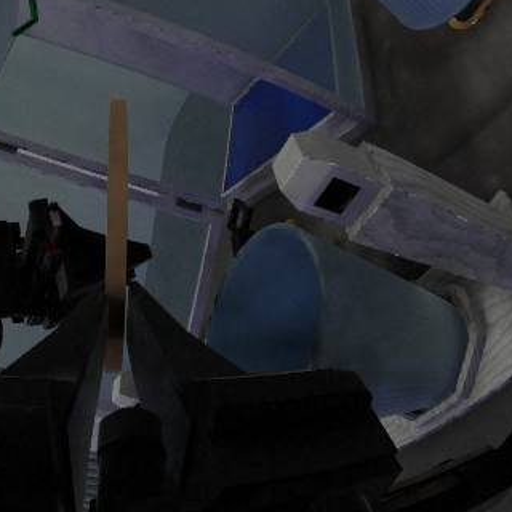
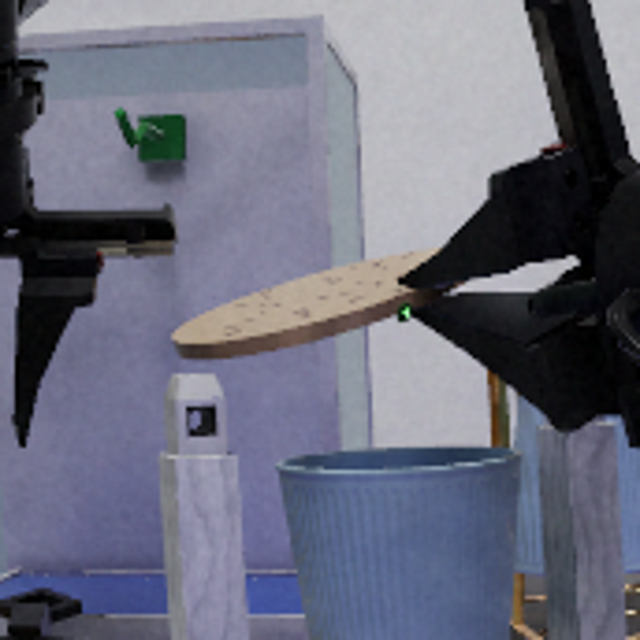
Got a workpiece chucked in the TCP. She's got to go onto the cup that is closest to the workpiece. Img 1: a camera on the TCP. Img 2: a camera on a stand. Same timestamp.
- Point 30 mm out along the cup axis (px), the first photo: (179, 312)
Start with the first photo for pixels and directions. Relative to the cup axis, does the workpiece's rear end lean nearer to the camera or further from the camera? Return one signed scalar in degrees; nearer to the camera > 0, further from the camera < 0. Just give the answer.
-9.3
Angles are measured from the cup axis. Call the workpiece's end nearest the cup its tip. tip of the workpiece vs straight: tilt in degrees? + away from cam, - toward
-9.3°
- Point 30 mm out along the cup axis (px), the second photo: (394, 368)
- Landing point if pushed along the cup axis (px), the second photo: (334, 452)
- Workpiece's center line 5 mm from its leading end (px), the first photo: (108, 234)
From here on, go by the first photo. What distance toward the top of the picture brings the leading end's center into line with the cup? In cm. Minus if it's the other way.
-2.3
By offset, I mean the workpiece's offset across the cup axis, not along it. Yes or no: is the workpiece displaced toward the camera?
No
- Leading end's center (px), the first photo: (120, 234)
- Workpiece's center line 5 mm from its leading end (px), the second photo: (323, 295)
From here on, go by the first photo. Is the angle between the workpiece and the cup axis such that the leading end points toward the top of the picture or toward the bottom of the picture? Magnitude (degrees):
Up, 14.7°
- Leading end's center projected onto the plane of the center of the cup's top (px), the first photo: (231, 265)
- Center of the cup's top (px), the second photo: (399, 457)
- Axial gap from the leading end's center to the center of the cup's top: 5.2 cm
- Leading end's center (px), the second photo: (327, 308)
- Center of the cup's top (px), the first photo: (252, 327)
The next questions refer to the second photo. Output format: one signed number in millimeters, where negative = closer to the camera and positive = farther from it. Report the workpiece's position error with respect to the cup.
32
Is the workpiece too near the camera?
No
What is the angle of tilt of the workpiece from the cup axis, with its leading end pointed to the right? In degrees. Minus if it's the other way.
+13.4
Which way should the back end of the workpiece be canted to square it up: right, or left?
It should be canted right.
